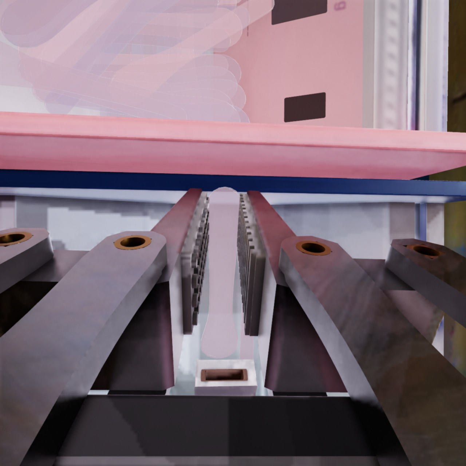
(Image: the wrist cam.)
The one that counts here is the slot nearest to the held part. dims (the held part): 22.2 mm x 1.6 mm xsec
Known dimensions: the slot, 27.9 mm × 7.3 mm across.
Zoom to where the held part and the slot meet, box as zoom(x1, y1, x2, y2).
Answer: zoom(110, 260, 300, 450)
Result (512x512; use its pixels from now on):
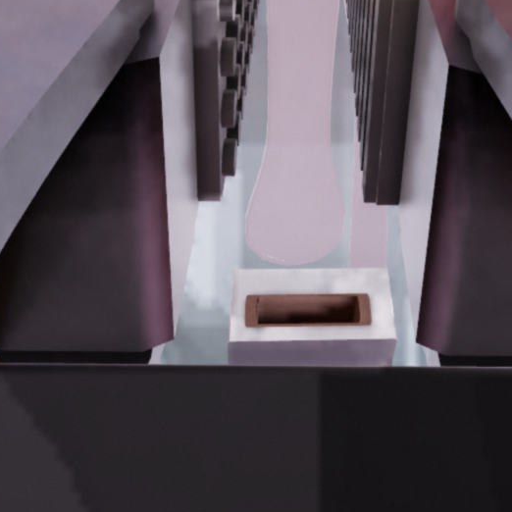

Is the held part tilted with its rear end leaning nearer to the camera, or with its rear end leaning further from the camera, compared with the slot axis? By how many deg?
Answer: 5° nearer

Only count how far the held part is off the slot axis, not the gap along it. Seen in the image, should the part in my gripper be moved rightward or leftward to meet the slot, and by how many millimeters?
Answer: Rightward, 4.6 mm

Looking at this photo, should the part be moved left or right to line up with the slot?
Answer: It should be moved right.

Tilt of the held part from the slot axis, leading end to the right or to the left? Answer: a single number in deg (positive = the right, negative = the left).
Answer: 1

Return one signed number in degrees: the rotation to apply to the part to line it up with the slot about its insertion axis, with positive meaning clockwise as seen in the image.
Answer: 2

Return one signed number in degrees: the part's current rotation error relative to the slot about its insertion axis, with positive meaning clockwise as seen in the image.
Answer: -2

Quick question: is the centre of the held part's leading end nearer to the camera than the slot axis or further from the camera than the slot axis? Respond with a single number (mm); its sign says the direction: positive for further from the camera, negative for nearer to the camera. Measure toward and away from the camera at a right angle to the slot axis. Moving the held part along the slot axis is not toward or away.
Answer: -7.6

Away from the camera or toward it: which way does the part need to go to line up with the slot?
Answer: away

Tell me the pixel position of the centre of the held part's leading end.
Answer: [293, 262]

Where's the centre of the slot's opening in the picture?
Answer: [308, 309]

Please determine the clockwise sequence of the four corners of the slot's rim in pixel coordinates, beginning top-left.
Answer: [256, 297], [358, 296], [360, 322], [255, 324]

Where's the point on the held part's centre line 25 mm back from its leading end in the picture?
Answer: [296, 203]

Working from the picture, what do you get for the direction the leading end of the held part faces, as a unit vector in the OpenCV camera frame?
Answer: [-0.05, 0.79, 0.61]

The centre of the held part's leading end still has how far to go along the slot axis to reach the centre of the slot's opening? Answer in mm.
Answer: 32.5 mm

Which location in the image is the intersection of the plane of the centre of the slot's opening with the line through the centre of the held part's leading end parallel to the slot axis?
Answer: [288, 336]
